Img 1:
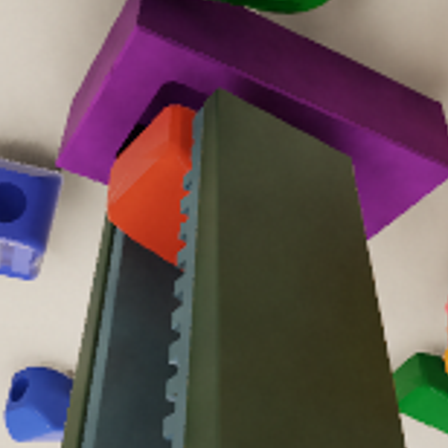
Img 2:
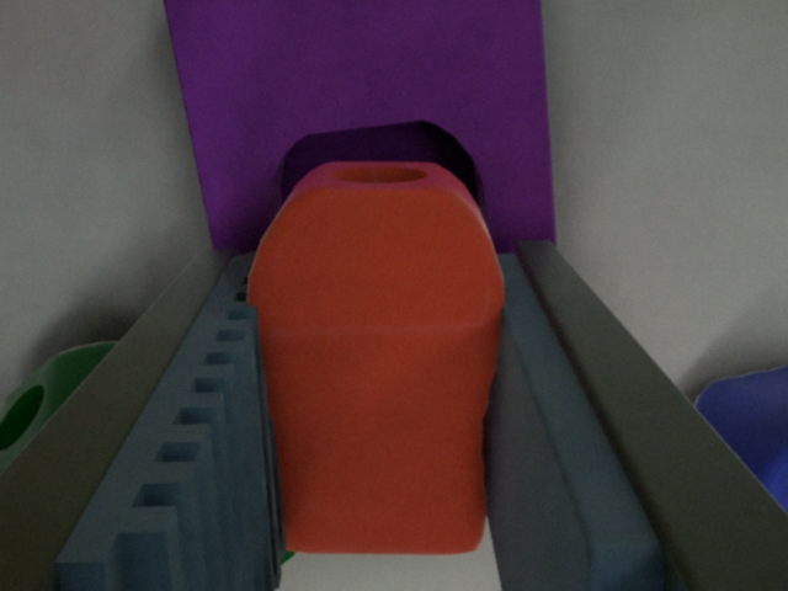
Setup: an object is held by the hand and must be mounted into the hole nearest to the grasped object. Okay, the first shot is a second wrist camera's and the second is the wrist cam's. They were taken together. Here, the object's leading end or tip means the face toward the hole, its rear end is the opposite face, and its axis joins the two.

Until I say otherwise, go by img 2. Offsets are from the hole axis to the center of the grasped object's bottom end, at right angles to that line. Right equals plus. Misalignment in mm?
-0.7 mm

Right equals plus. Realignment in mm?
0.7 mm

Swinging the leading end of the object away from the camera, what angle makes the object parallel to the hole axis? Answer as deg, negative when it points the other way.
-2

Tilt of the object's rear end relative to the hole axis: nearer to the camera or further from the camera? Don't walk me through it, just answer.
nearer

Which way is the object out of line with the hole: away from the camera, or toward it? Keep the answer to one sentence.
It is out of line away from the camera.

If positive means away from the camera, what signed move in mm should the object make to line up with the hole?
-1.6 mm
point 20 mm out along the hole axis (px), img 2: (387, 395)
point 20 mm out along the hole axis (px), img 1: (235, 263)
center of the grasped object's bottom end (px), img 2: (380, 342)
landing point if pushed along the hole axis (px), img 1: (232, 155)
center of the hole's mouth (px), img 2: (389, 308)
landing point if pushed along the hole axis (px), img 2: (381, 322)
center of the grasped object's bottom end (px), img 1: (232, 179)
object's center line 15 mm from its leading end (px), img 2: (376, 408)
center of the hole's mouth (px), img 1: (237, 162)
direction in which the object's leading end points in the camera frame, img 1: [0.03, -0.76, 0.65]

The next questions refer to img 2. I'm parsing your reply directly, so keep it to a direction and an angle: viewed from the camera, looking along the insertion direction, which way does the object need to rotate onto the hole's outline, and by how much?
counterclockwise 7°

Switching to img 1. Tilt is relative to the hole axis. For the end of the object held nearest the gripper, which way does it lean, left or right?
right

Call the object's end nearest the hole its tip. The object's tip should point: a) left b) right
b
